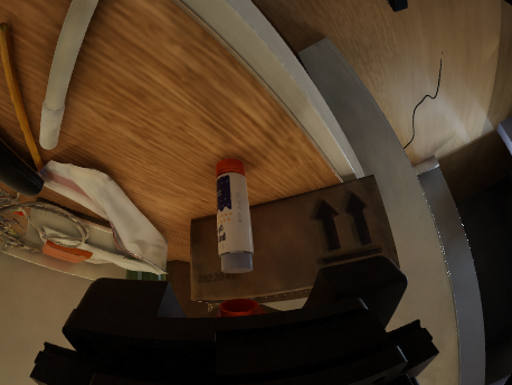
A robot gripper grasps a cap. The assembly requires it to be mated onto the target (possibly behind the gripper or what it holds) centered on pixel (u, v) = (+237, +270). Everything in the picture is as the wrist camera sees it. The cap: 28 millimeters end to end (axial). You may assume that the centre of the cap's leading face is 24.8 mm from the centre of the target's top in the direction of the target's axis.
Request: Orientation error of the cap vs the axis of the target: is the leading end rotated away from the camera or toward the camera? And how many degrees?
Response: Toward, 24°

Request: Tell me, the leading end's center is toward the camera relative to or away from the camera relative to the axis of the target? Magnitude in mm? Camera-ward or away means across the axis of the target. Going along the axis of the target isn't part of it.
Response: Can't tell exactly from this view: probably between 12.0 mm toward and 8.0 mm away. I'd look again from closer, or from another side.

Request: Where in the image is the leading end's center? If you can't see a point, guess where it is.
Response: (238, 305)

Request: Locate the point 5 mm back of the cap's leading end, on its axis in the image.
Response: (239, 311)

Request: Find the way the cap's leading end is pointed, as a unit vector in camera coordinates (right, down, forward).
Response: [-0.05, -0.99, 0.14]

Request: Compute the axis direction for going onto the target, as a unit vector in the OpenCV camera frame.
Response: [-0.04, -0.85, 0.53]

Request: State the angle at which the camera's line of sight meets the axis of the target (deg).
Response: 80°

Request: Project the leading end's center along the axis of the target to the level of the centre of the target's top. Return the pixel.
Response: (237, 270)

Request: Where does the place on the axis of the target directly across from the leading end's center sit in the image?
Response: (239, 305)
